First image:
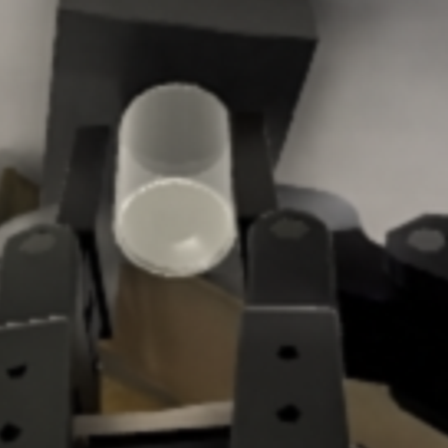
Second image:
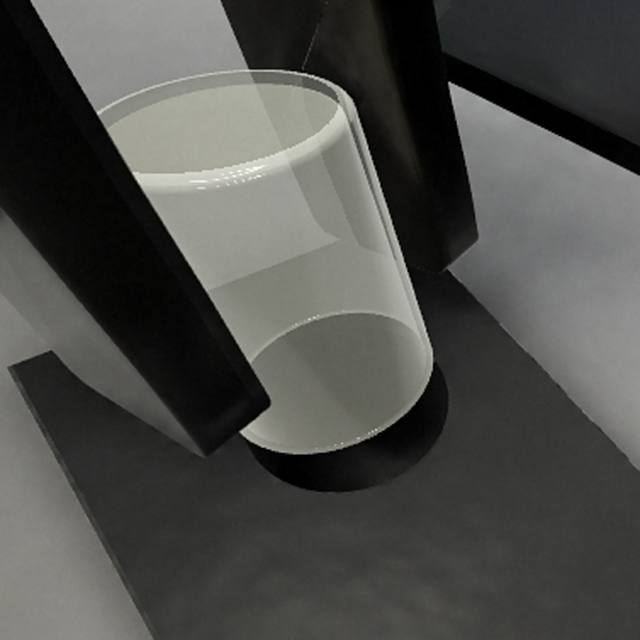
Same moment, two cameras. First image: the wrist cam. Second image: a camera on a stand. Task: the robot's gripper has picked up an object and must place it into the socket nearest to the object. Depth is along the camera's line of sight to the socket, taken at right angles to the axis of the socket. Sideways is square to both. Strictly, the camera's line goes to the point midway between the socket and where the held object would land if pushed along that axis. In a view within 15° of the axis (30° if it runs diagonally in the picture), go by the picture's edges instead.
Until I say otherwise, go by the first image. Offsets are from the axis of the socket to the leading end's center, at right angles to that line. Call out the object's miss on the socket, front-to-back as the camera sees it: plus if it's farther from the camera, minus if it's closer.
-1.9 mm
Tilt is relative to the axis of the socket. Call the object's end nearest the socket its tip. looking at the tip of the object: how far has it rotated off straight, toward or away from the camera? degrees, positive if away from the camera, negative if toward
+14°
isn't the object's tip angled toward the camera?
no
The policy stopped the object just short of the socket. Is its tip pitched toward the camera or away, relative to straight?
Its tip is pitched away from the camera.
